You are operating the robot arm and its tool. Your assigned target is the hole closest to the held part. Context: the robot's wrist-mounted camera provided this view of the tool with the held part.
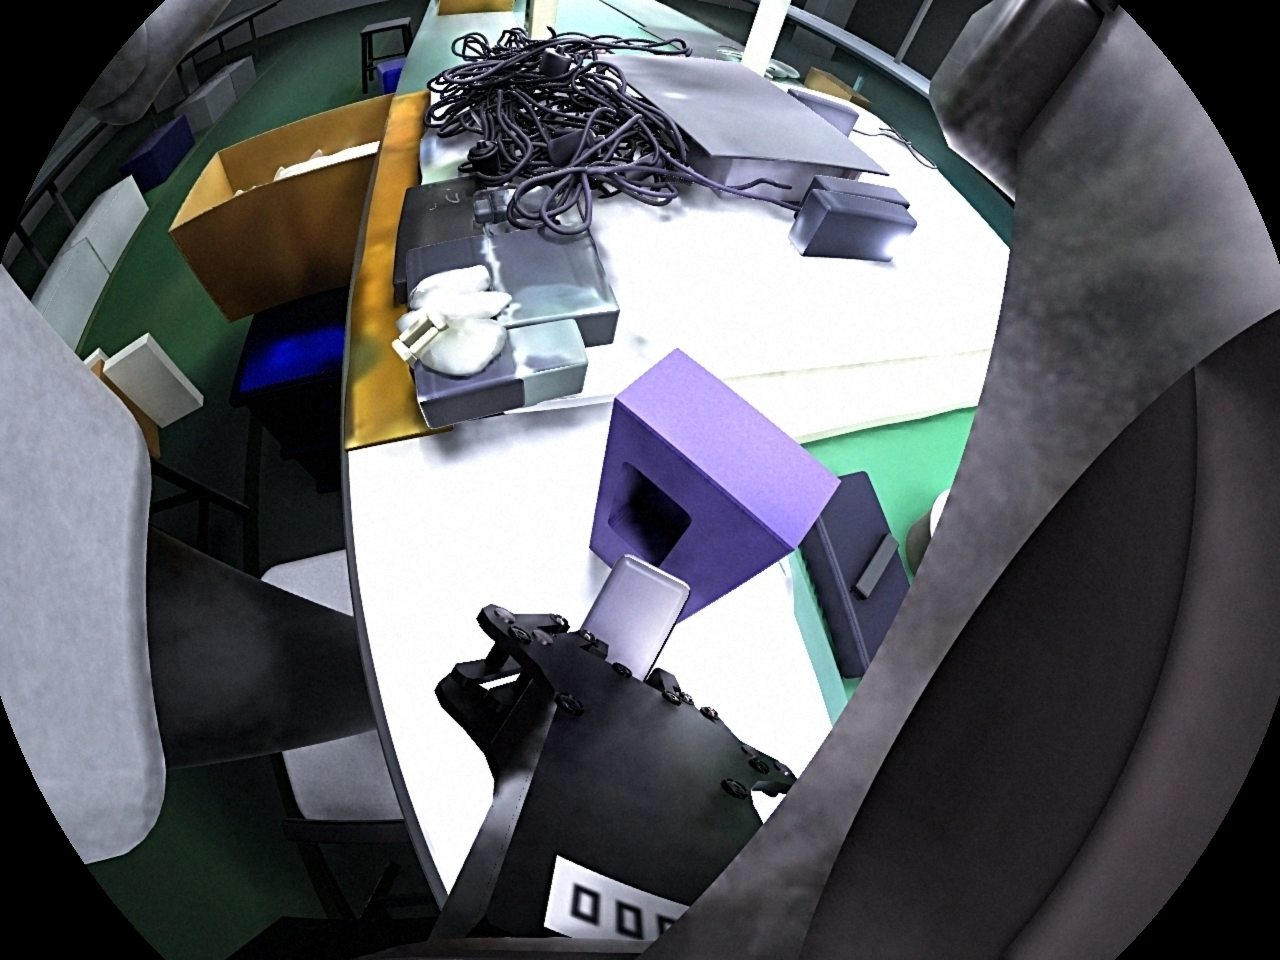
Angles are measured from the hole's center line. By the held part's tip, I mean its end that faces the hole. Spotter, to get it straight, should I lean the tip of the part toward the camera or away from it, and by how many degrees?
Away from the camera, 13.0°
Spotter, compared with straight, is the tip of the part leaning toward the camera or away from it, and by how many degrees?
Toward the camera, 13.0°
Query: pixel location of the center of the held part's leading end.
(651,570)
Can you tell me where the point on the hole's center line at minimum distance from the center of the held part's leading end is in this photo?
(621,544)
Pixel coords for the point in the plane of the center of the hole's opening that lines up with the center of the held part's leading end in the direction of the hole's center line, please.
(672,547)
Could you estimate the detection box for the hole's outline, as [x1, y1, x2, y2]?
[607, 457, 694, 569]
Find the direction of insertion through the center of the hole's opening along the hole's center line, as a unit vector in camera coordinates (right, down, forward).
[0.65, -0.64, 0.41]
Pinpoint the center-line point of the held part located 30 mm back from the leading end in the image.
(617,635)
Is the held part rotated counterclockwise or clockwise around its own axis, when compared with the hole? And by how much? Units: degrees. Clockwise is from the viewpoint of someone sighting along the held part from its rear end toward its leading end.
clockwise, 3.2 degrees
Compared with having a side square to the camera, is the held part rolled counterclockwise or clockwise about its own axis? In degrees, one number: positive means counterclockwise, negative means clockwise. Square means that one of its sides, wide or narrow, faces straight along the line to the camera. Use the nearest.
-3.8
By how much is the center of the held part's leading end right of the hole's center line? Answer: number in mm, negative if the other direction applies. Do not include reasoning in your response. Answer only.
16.3
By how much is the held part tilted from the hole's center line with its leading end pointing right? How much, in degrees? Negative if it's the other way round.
-15.7
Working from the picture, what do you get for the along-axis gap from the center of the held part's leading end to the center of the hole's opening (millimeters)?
13.5 mm
